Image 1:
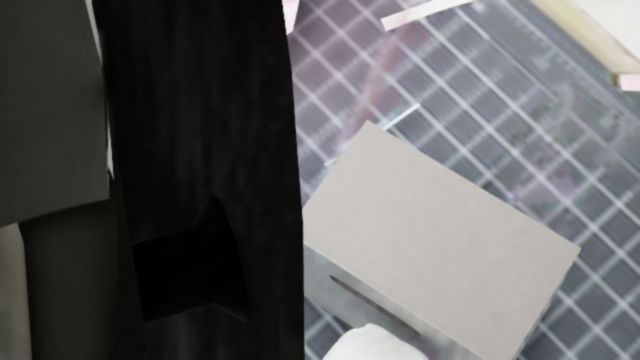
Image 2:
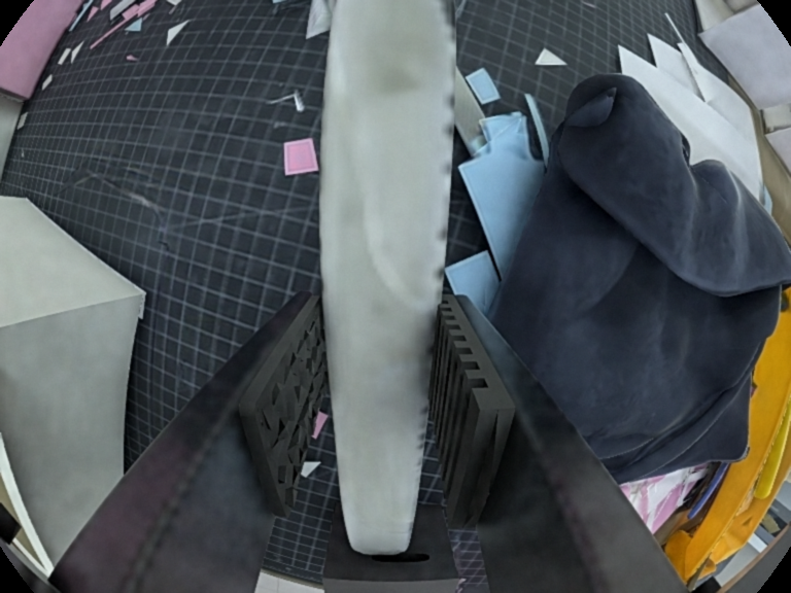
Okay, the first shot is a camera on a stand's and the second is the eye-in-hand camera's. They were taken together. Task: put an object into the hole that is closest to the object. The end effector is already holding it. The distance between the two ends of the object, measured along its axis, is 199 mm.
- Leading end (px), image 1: (400, 339)
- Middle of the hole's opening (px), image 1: (374, 305)
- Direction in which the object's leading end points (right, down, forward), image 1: [0.54, -0.67, 0.51]
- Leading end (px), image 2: (379, 553)
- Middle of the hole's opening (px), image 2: (400, 557)
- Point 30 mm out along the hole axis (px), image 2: (405, 515)
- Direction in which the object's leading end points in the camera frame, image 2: [-0.04, 0.92, 0.38]
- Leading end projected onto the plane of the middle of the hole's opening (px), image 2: (379, 557)
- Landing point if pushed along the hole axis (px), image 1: (408, 327)

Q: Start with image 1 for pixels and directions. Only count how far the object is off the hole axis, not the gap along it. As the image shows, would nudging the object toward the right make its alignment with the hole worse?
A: Yes

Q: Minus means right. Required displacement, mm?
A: 9 mm

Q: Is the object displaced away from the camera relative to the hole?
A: No

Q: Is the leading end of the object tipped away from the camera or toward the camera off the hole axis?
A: Away

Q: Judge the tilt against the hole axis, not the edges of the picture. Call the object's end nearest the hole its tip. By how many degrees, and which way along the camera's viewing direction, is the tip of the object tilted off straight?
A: 15° away from the camera
